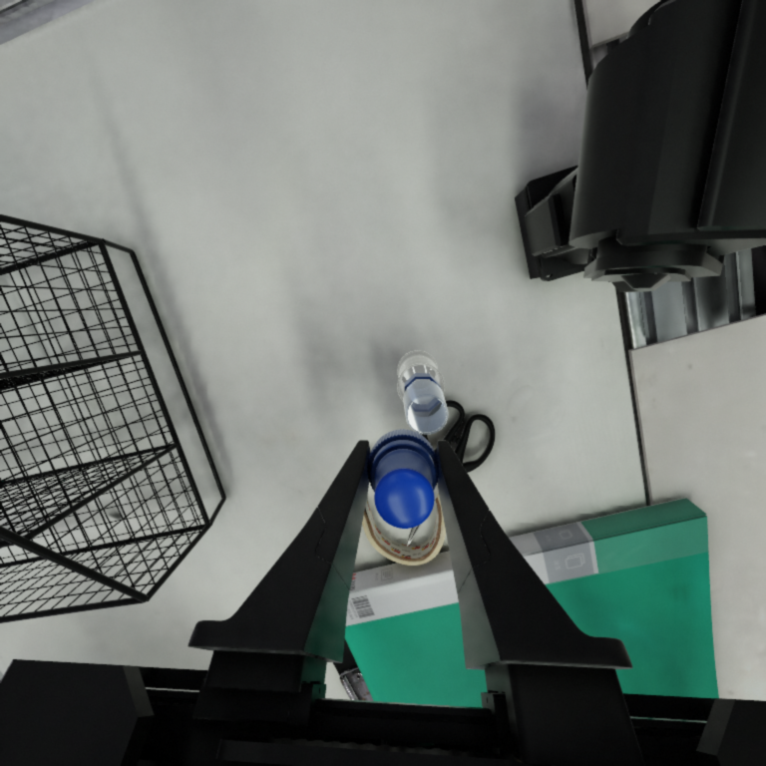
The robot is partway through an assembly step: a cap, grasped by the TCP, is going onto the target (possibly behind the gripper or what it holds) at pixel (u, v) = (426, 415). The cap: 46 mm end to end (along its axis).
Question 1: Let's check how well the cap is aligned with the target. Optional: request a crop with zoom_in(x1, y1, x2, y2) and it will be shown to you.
zoom_in(270, 320, 550, 600)
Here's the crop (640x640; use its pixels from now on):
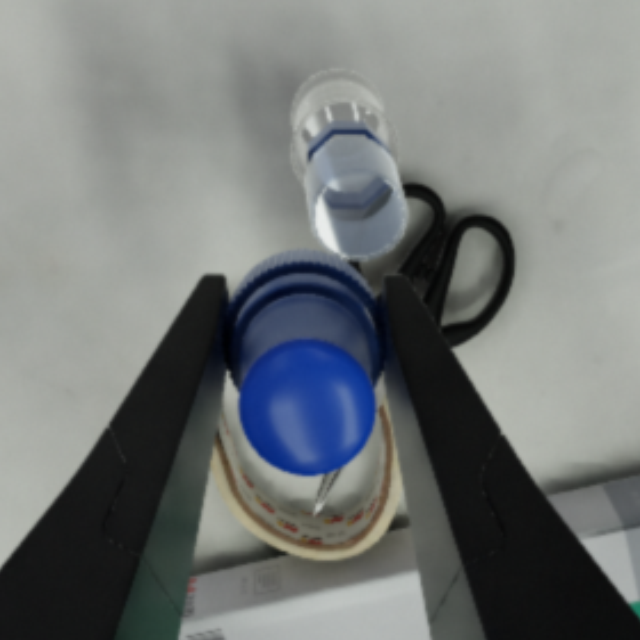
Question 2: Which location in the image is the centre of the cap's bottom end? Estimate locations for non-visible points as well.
(303, 324)
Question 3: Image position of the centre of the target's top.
(358, 217)
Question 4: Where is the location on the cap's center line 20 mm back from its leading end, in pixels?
(304, 354)
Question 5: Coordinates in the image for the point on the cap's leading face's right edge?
(379, 318)
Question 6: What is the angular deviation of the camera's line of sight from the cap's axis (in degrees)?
14°
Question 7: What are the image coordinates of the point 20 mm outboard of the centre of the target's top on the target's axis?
(366, 251)
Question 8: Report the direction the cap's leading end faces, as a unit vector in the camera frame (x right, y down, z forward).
[0.05, -0.01, 1.00]
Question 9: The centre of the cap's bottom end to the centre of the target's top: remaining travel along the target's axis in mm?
24.9 mm
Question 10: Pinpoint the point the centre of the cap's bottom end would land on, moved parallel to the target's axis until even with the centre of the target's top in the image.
(303, 272)
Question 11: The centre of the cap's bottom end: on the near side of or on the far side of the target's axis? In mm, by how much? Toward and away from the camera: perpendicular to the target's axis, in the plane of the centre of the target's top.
Far side, 11.4 mm
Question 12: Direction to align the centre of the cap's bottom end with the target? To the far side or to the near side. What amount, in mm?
Near side, 11.4 mm
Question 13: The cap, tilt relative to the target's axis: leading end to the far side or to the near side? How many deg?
Far side, 12°
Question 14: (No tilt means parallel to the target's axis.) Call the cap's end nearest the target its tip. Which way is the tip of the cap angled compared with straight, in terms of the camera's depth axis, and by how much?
Away from the camera, 12°
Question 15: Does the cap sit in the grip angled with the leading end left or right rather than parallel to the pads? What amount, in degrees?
Left, 1°
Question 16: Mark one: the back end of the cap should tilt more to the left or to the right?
left
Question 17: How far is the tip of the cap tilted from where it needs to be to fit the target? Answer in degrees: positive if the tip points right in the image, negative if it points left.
-2°
